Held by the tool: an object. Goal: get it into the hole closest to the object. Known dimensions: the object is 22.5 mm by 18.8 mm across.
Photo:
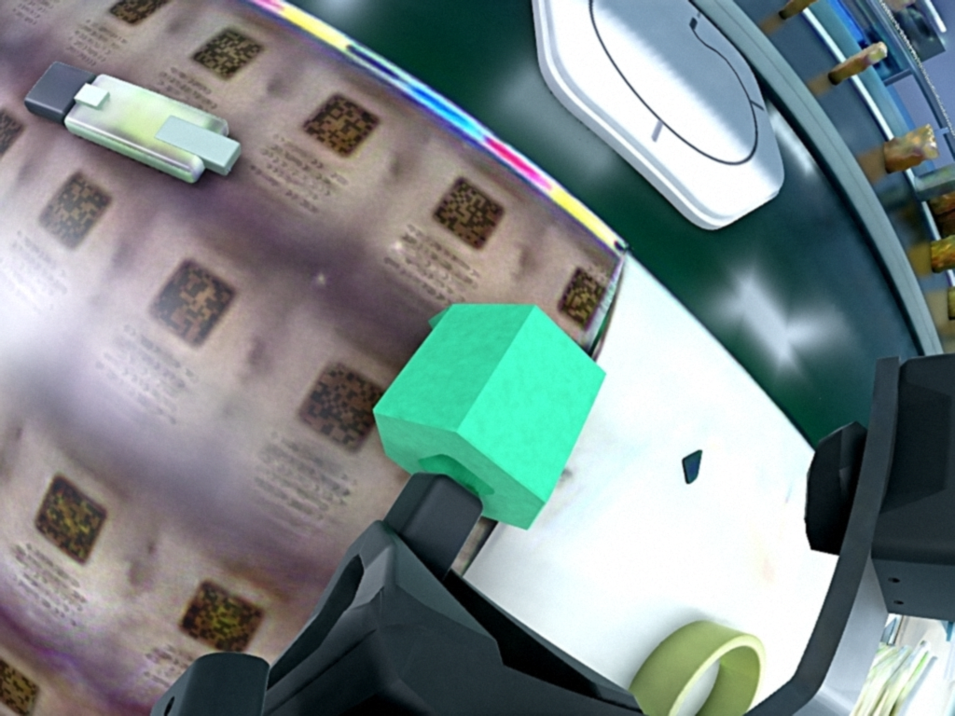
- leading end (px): (451, 484)
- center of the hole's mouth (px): (454, 476)
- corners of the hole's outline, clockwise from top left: (413, 460), (446, 452), (500, 493), (461, 496)
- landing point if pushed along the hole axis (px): (453, 481)
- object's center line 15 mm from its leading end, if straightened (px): (425, 526)

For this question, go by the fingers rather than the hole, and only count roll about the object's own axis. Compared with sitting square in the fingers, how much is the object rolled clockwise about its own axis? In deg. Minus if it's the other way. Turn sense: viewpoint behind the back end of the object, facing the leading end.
-1

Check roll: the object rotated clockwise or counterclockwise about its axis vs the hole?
clockwise

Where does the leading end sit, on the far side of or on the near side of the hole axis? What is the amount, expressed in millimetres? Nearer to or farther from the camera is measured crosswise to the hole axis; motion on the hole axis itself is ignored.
far side, 4.2 mm

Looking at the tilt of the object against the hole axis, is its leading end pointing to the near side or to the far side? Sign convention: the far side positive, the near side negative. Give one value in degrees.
-5

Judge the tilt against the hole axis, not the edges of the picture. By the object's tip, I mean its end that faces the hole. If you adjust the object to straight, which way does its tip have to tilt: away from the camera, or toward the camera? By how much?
Away from the camera, 5 degrees
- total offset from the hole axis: 4.2 mm
